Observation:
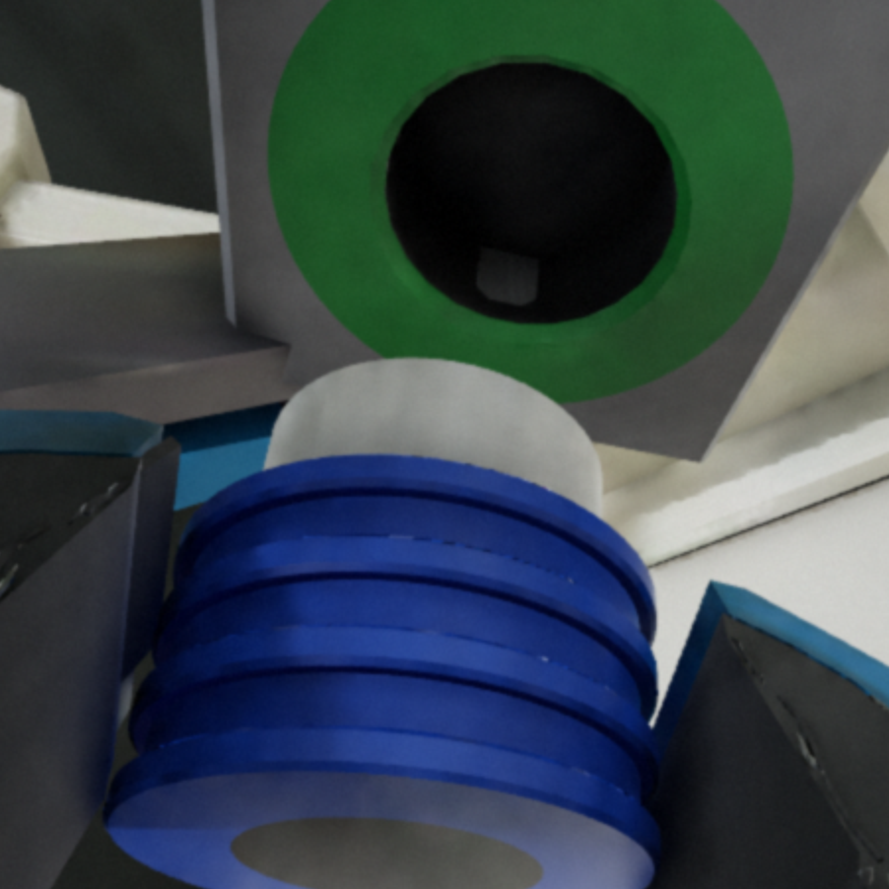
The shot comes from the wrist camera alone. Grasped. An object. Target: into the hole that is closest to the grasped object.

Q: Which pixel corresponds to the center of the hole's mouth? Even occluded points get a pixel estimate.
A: (528,218)
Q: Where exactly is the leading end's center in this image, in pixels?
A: (439,471)
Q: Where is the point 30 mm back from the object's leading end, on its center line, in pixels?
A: (403,757)
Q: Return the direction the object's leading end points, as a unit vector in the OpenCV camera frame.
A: [0.04, -0.87, 0.49]
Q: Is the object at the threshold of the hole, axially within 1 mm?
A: No
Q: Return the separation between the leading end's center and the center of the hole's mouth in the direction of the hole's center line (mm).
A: 34.1 mm
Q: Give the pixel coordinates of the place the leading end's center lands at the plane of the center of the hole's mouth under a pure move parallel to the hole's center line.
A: (464,244)
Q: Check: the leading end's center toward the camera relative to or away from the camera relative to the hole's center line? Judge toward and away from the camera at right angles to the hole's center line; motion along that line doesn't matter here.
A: Away
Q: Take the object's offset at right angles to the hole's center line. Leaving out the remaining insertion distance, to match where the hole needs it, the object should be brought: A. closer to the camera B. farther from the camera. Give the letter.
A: A
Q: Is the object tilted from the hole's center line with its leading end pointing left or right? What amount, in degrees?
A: Right, 1°
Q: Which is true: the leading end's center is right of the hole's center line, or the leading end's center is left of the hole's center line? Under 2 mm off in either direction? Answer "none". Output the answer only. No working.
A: Left
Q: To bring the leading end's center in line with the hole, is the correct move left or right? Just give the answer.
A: Right
